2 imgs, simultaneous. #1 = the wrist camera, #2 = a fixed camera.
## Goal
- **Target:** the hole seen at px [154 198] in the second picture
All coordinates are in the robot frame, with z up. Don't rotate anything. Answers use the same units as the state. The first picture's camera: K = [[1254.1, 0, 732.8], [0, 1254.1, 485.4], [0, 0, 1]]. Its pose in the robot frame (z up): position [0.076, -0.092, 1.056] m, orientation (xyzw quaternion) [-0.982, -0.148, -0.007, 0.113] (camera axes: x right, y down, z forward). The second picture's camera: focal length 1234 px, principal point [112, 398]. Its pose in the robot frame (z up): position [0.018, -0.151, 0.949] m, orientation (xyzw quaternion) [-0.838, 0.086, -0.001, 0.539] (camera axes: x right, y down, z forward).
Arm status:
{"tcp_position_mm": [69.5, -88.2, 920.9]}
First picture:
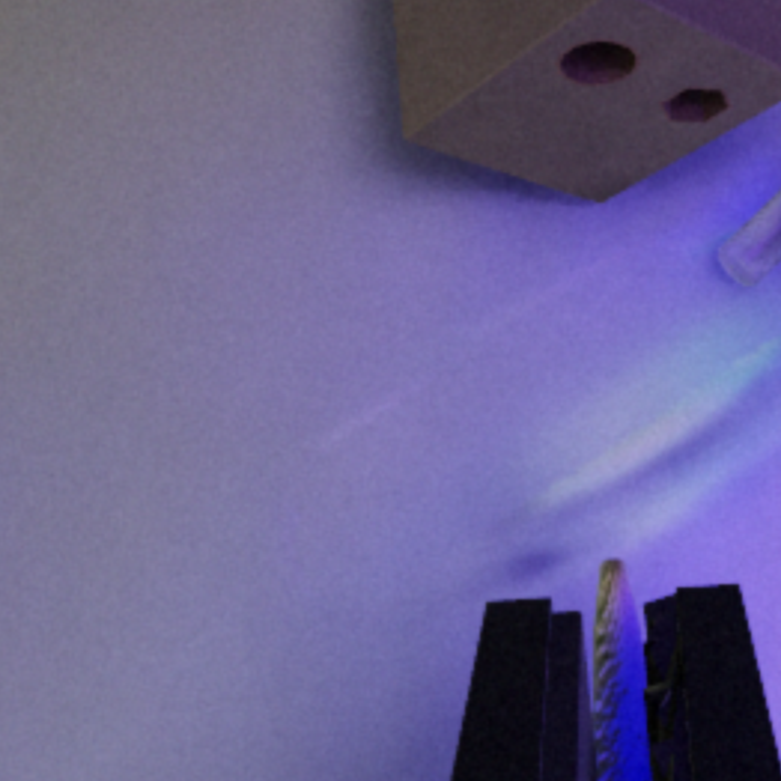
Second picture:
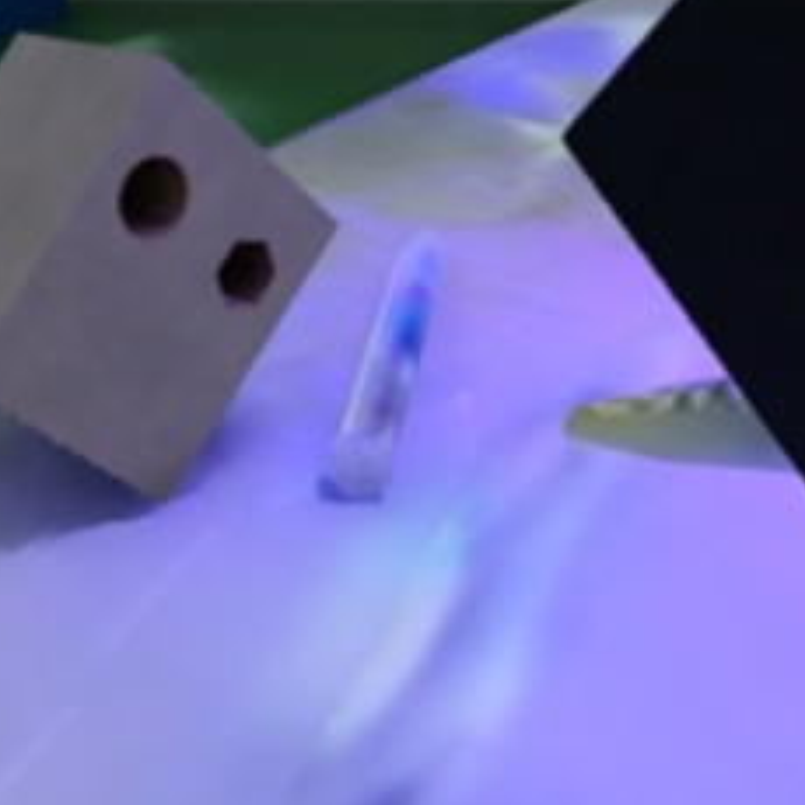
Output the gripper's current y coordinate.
-88.2 mm
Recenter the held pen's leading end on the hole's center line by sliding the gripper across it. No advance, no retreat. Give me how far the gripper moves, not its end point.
[4.7, 2.1, 4.8]
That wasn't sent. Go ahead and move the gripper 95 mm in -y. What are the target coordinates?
[69.5, -183.2, 920.9]
